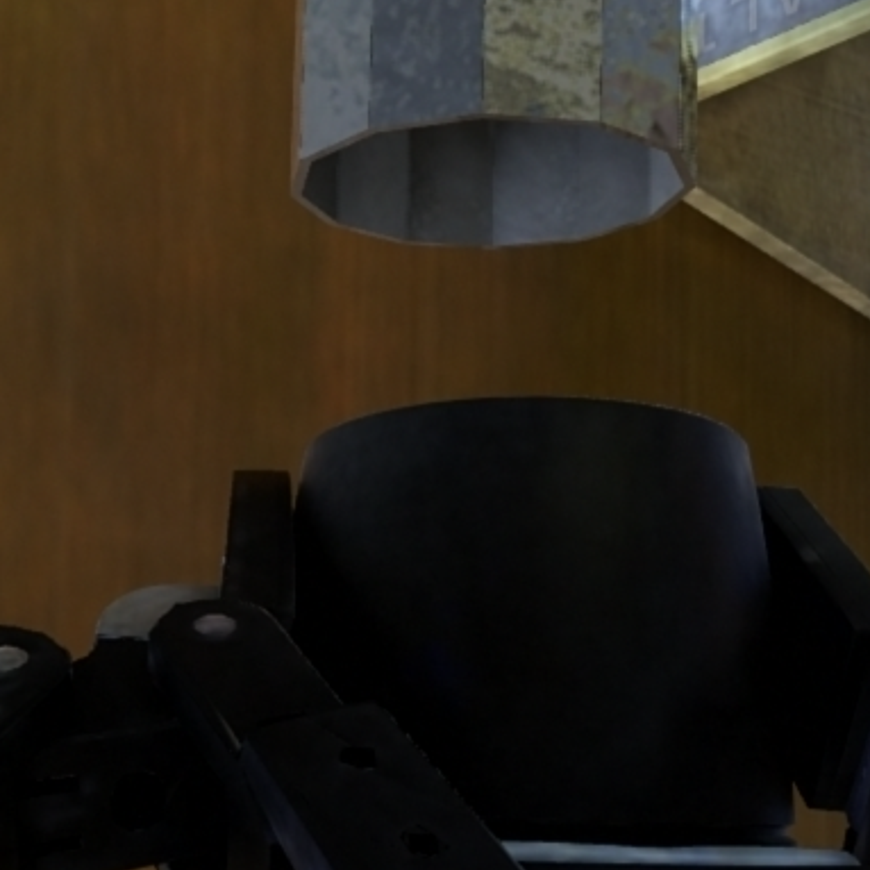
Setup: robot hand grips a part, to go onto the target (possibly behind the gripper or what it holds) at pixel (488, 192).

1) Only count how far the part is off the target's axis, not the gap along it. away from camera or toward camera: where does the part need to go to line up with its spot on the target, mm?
away from camera, 7.4 mm
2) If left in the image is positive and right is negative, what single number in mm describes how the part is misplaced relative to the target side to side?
-4.2 mm
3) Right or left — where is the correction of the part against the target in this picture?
Left
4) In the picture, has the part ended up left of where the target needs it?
No
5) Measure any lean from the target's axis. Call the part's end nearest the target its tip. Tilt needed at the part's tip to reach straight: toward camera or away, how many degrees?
Toward, 5°
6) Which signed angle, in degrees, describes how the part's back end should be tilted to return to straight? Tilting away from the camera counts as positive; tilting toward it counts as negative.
+5°
